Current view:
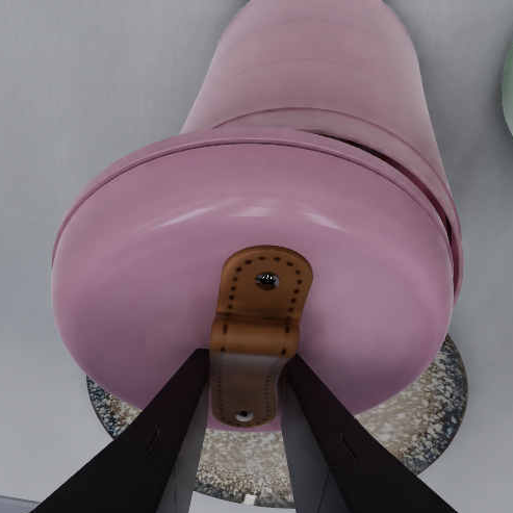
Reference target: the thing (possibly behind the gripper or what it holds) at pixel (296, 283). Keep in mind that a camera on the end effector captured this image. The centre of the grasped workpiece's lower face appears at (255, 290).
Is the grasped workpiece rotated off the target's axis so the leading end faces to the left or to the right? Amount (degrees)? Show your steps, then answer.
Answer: Leading end at (255, 290)
30 mm back along its center line: (253, 378)
If it were straight, that would be at (242, 364)
The difference has a component of 12.4 px to the right
At about 3.83 px/mm, that's 12.4 / 3.83 = 3.2 mm
Its tail end leans asin(3.2 / 30) = 6° that way, so its leading end points to the left
Final answer: 6 deg left

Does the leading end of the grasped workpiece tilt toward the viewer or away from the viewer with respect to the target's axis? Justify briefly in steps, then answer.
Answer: If it were straight, the grasped workpiece would be seen about 39° from end-on
It's seen about 50° from end-on
Its tail end leans 50 - 39 = 11° away from the viewer, so its leading end points toward the viewer
Final answer: Toward

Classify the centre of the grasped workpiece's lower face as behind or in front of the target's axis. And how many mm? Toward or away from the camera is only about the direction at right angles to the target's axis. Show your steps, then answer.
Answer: Leading end at (255, 290), target at (296, 283)
Gap along the axis ≈ 14.7 mm
Pushed straight on, it lands at (260, 261)
Its miss has a component of 17.6 px toward the viewer
Scale that way ≈ 2.52 px/mm
Offset = 17.6 / 2.52 = 7.0 mm
Final answer: 7.0 mm in front
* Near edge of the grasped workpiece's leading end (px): (274, 126)
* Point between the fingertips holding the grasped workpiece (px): (252, 359)
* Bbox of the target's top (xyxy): [135, 126, 463, 392]
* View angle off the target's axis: 38 deg
